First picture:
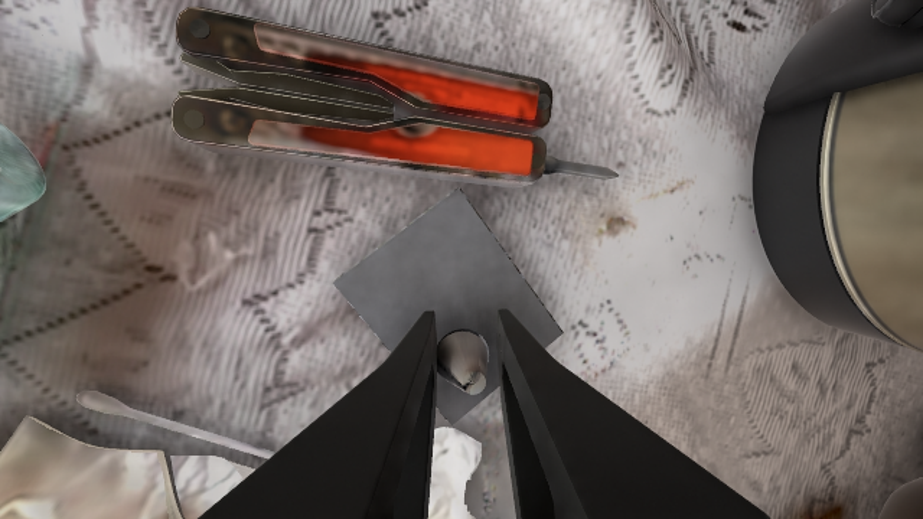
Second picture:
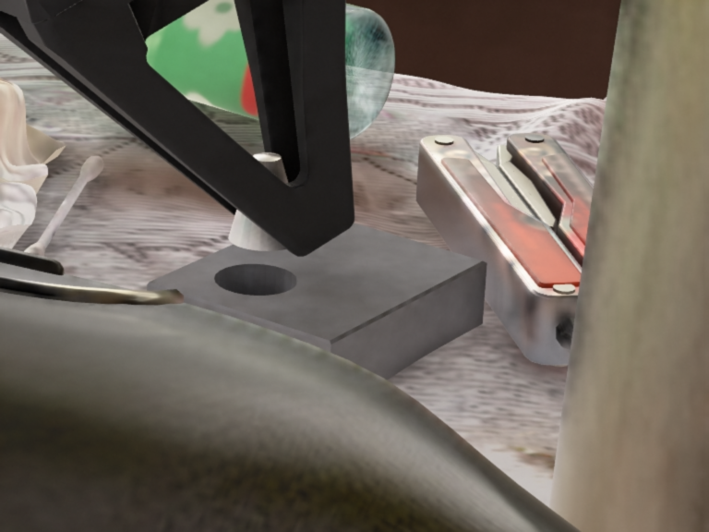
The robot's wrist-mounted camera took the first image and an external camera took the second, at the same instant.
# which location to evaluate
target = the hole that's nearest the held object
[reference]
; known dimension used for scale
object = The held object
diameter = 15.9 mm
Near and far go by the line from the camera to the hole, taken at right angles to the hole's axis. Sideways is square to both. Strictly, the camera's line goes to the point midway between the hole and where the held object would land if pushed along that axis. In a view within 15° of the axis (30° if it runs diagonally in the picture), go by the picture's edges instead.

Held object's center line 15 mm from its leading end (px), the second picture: [266, 172]
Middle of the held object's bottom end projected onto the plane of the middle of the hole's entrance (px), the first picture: [456, 349]
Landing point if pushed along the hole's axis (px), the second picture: [264, 275]
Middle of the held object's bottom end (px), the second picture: [266, 238]
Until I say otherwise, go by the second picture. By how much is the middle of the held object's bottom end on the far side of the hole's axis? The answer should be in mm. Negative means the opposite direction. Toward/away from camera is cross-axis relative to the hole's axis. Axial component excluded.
2.5
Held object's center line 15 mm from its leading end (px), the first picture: [472, 378]
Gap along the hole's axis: 8.4 mm
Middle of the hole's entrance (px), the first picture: [461, 356]
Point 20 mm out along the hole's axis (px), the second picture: [259, 191]
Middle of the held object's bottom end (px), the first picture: [461, 357]
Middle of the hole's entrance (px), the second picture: [256, 279]
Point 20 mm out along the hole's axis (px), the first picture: [476, 380]
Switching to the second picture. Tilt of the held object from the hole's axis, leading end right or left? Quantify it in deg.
Right, 2°
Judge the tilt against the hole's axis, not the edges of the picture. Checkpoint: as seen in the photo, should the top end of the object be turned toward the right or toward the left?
right
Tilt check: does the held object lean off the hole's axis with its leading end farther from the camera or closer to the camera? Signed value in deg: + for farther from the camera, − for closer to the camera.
0
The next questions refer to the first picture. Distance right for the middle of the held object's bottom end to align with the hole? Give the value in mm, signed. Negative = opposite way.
0.4
